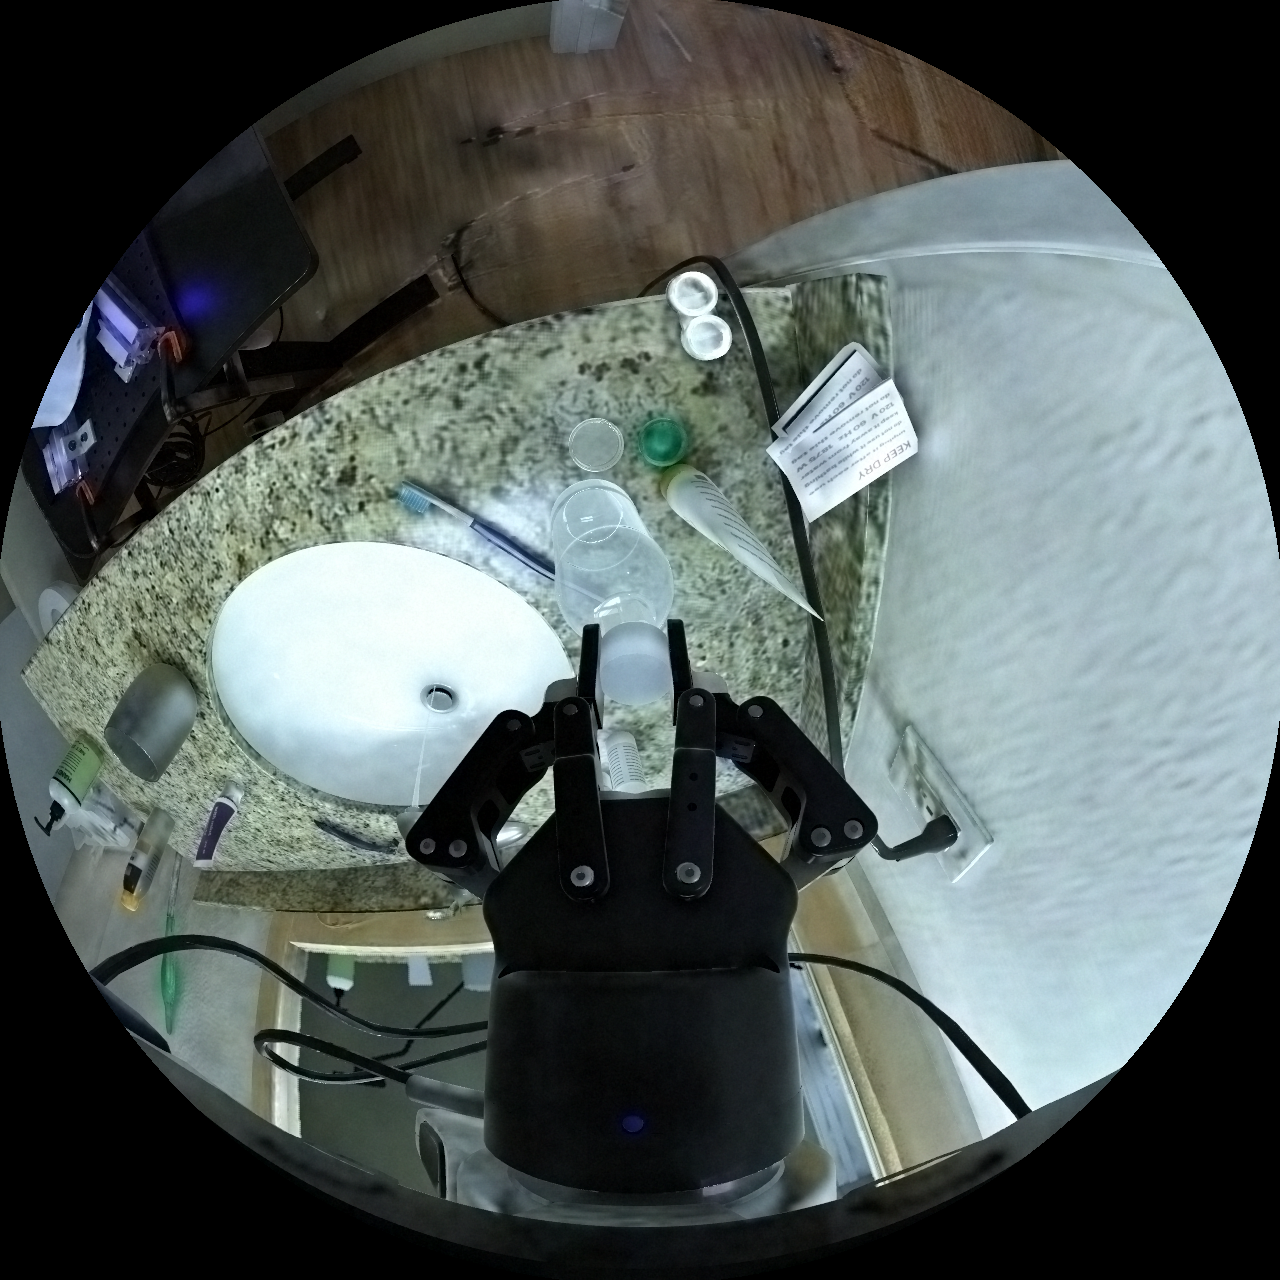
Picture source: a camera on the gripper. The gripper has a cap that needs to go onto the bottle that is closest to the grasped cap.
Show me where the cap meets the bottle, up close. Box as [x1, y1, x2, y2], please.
[570, 580, 680, 690]
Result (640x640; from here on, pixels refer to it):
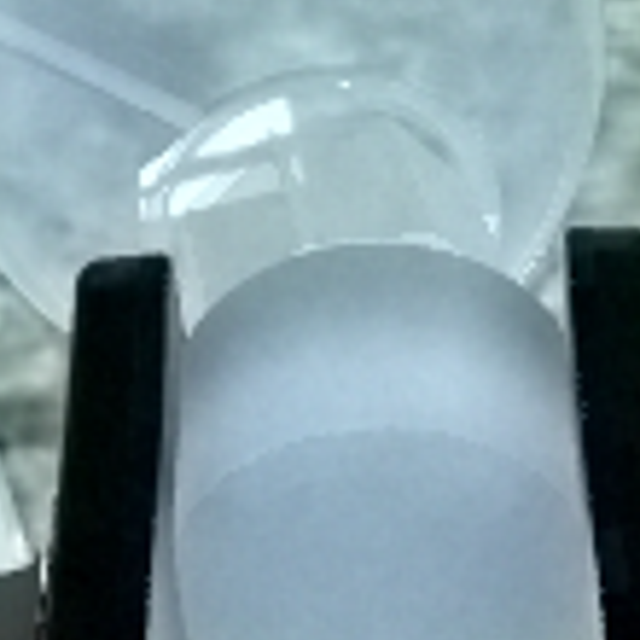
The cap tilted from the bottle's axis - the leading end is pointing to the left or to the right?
Right
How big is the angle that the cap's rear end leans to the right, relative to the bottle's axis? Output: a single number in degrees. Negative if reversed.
-10
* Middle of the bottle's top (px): (366, 369)
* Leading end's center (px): (376, 404)
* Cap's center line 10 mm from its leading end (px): (379, 502)
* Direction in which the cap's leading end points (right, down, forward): [-0.03, -0.64, 0.77]
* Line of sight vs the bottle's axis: 37 degrees
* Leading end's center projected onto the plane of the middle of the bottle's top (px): (366, 369)
